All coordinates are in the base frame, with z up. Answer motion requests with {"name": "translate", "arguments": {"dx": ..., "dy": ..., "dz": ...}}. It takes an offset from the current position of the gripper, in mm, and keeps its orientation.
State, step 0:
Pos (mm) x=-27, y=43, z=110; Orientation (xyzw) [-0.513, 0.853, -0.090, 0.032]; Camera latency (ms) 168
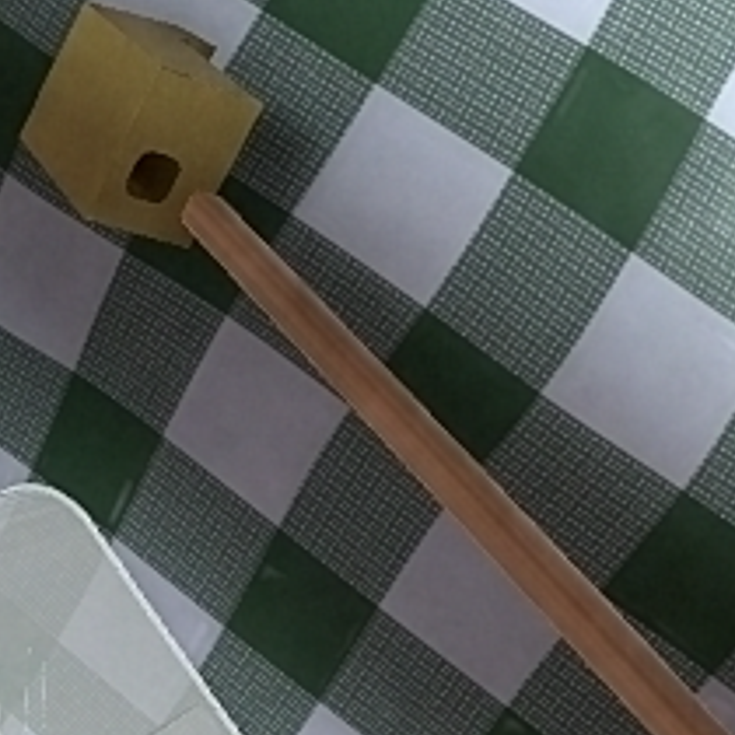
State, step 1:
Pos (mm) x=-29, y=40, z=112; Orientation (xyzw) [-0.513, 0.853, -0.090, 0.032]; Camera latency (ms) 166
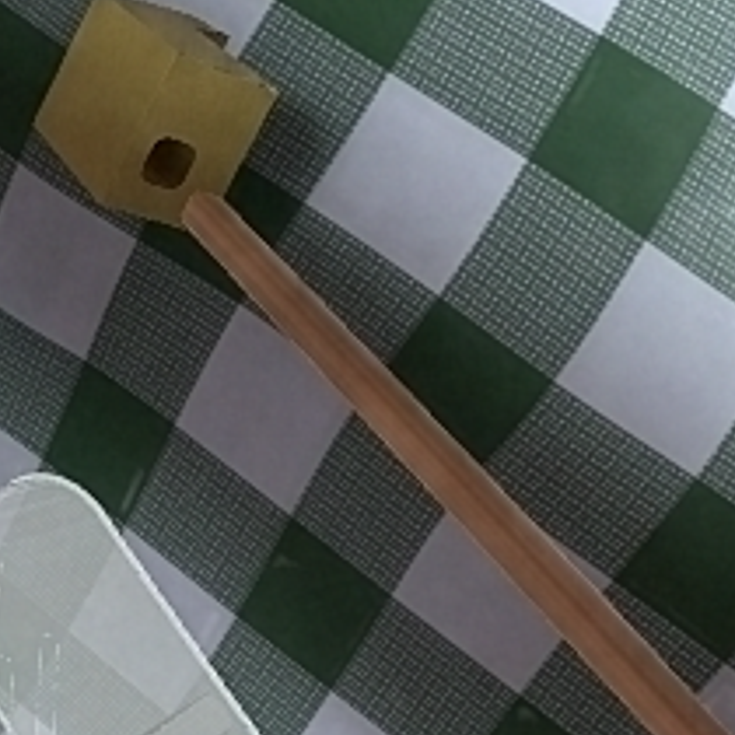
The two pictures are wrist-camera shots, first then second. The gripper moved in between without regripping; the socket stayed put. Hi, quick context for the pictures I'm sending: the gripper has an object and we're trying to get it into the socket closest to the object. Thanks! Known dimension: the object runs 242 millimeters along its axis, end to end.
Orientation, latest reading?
[-0.513, 0.853, -0.090, 0.032]

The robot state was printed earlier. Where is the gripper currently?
x=-29, y=40, z=112

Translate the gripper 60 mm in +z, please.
{"name": "translate", "arguments": {"dx": 0, "dy": 0, "dz": 60}}
